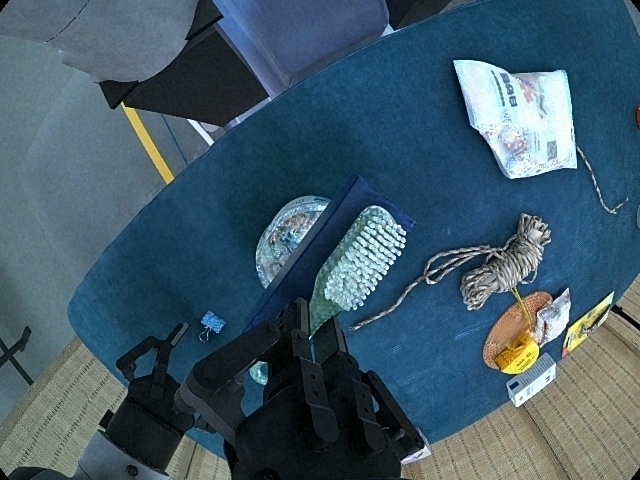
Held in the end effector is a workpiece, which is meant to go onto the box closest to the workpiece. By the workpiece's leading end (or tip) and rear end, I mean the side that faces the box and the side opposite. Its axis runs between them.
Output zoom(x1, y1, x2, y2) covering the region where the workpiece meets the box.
zoom(140, 110, 490, 460)
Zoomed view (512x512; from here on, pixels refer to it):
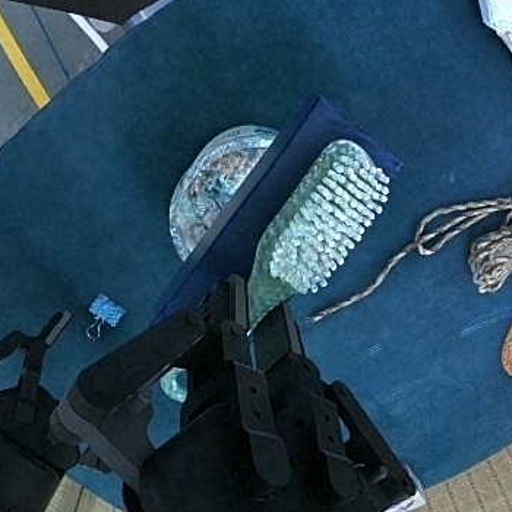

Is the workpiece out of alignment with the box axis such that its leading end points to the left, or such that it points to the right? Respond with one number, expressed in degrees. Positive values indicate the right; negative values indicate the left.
-4

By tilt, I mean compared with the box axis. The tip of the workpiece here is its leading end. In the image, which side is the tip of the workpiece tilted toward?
Left

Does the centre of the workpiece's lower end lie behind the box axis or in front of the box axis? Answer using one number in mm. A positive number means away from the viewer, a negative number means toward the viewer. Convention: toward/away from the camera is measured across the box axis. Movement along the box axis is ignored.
+10.4

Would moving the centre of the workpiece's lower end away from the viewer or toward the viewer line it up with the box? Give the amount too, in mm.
10.4 mm toward

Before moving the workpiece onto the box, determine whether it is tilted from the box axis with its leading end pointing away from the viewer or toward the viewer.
Away
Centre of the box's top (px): (264, 259)
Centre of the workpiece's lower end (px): (260, 292)
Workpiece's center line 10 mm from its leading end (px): (262, 303)
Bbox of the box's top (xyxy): [145, 96, 407, 374]
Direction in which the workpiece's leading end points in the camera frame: [-0.10, -0.25, 0.96]
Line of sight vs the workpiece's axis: 30°
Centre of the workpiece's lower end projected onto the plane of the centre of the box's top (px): (259, 278)
